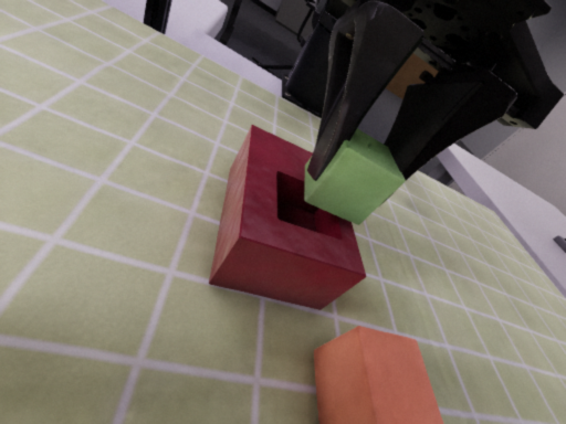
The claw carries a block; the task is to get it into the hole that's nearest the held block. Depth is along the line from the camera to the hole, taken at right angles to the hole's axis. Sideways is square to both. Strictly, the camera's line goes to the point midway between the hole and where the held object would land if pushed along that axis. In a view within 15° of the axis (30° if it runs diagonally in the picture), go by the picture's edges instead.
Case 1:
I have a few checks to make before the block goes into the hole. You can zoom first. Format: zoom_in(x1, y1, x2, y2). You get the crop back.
zoom_in(250, 150, 400, 300)
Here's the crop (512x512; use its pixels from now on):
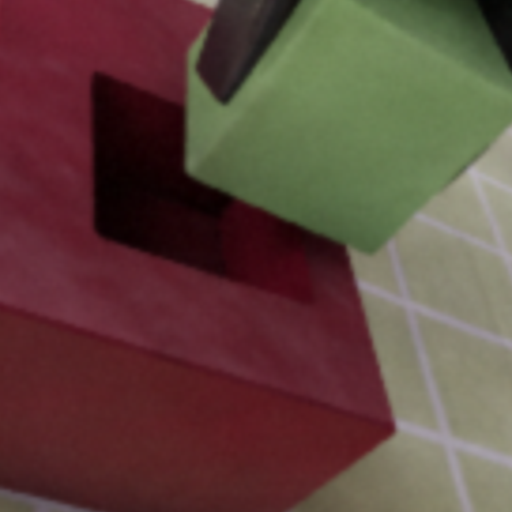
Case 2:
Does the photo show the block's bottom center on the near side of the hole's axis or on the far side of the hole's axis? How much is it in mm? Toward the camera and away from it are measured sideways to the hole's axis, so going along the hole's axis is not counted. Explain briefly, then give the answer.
Bottom at (276,149), hole at (200,184)
Gap along the axis ≈ 4.8 mm
Pushed straight in, it lands at (260,168)
Its miss has a component of 50.5 px to the far side
Scale that way ≈ 3.22 px/mm
Offset = 50.5 / 3.22 = 15.7 mm
Answer: far side, 15.7 mm
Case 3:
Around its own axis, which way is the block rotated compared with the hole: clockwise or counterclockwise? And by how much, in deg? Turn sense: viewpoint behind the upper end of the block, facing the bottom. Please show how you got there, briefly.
Across its bottom, its midline runs from (186,105) to (361,191)
Matched to the hole, that would run from (186,112) to (359,184)
So it's rolled about 6° clockwise
Answer: clockwise, 6 deg
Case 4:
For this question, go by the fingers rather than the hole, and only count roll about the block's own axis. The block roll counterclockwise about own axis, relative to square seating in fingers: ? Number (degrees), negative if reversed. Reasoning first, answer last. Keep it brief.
Across its bottom, its midline runs from (186,105) to (361,191)
Square in the fingers, that would run from (186,106) to (361,190)
So it's rolled about 1° clockwise
Answer: -1
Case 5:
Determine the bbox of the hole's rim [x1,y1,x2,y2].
[91, 66, 320, 313]
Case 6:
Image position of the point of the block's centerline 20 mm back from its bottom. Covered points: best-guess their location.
(352,62)
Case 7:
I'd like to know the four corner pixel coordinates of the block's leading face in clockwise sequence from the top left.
(187,47), (348,130), (376,263), (185,174)
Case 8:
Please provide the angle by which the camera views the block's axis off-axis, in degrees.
61 deg
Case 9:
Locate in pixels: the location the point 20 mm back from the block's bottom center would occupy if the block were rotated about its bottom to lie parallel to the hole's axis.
(352,63)
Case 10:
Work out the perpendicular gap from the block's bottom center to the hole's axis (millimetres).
16.7 mm
